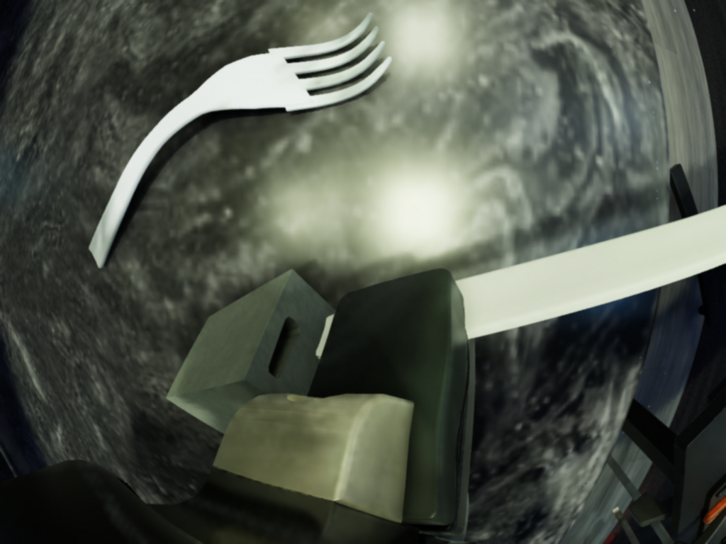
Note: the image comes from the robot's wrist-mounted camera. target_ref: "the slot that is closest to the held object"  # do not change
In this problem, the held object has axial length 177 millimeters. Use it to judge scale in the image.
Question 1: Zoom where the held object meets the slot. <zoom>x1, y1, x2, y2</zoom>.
<zoom>180, 90, 600, 510</zoom>
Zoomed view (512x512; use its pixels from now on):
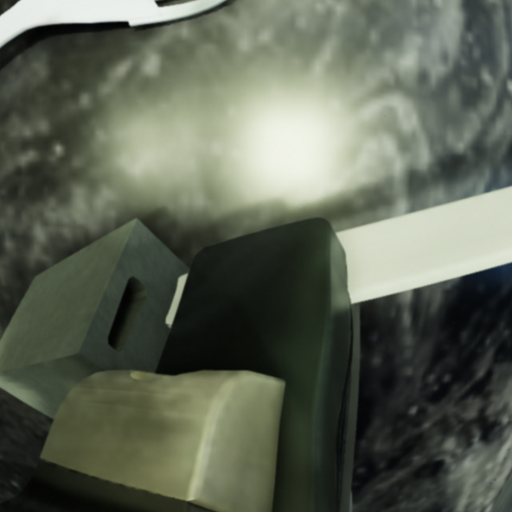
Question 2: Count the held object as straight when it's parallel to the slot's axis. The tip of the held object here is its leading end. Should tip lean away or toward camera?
away
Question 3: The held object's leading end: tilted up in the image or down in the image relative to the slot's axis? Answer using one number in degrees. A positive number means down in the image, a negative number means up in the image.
-7.1
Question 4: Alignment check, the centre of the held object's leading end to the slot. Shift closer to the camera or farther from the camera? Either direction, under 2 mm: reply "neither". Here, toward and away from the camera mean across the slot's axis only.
closer
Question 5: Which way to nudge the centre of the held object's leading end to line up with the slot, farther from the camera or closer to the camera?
closer
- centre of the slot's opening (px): [128, 314]
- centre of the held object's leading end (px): [177, 303]
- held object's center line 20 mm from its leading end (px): [290, 281]
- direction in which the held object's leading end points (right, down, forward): [-0.85, 0.25, 0.46]
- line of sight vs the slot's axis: 42.8°
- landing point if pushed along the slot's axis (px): [155, 311]
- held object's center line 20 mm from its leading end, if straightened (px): [282, 266]
